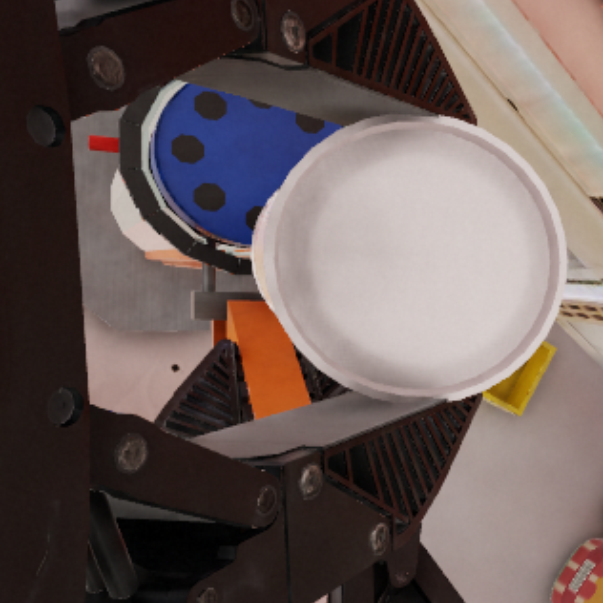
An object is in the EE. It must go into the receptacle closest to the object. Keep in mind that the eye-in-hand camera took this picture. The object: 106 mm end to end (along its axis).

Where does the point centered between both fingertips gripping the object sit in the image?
(436, 259)
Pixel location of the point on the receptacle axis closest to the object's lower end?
(280, 150)
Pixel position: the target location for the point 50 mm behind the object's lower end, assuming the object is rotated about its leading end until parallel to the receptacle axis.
(408, 256)
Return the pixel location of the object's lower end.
(359, 256)
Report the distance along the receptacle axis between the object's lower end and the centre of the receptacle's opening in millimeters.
Can't tell exactly when looking along the axis: about 14 to 46 mm. A look from the side would settle it.
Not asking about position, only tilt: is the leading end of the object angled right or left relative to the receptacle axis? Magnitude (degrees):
right, 7 degrees
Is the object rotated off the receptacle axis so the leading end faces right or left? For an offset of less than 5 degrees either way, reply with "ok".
right
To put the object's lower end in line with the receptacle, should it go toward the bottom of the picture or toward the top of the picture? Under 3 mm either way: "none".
up
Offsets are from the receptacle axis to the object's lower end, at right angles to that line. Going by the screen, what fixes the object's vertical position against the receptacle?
Bring it higher
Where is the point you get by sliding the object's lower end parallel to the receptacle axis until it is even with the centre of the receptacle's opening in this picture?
(336, 256)
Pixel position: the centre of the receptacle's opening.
(262, 159)
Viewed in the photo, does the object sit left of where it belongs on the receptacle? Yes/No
No
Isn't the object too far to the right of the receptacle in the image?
Yes
